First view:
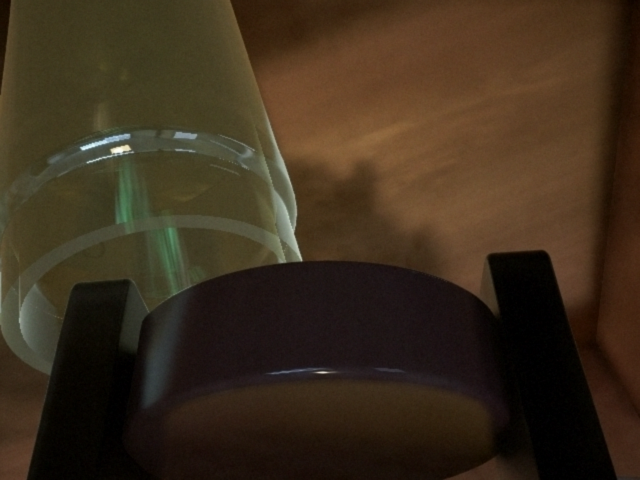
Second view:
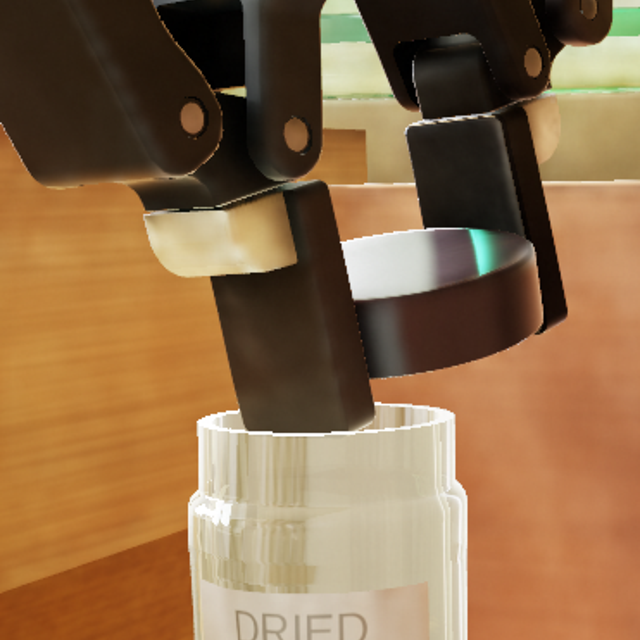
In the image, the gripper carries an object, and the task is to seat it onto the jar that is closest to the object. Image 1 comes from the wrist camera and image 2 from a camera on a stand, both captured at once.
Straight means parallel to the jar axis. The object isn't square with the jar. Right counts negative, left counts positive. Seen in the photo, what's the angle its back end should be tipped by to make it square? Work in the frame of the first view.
-12°
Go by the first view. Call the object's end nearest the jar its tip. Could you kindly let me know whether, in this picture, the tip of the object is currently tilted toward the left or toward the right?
The tip is tilted toward the right.
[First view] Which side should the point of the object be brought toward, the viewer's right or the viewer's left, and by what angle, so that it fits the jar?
The viewer's left, 12°
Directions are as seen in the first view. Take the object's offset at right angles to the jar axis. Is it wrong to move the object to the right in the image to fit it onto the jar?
Yes
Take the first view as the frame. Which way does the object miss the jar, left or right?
right
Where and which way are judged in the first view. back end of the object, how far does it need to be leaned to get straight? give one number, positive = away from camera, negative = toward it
-4°
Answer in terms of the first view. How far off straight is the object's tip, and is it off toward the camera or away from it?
4°, toward the camera
